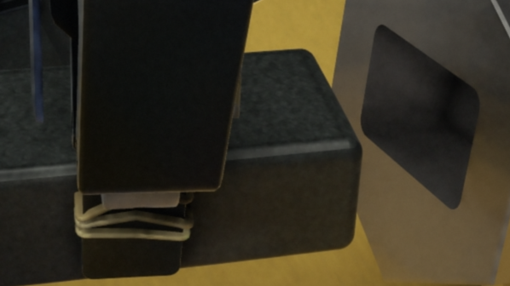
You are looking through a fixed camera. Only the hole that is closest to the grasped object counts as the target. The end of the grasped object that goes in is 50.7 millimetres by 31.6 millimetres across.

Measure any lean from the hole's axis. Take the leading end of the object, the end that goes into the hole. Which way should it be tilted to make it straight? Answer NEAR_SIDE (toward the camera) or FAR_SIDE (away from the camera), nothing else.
FAR_SIDE
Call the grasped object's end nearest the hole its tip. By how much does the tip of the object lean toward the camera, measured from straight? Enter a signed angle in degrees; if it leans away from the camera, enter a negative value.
13°
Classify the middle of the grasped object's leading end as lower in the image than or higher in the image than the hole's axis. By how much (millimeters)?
6.2 mm lower
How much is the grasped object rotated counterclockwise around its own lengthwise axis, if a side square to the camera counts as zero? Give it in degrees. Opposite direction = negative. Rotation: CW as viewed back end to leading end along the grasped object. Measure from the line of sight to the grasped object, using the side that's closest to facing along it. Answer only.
-34
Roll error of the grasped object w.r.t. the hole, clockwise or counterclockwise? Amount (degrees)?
7 degrees clockwise
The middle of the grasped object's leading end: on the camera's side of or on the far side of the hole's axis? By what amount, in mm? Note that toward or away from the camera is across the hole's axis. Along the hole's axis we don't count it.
2.0 mm to the far side
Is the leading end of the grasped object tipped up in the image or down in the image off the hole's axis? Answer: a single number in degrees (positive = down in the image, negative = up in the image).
-1
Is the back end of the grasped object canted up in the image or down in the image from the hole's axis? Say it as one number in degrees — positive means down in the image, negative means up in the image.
+1
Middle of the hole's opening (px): (415, 113)
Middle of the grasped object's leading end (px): (334, 144)
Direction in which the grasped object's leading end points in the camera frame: [0.96, -0.10, 0.26]
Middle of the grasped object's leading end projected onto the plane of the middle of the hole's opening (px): (413, 137)
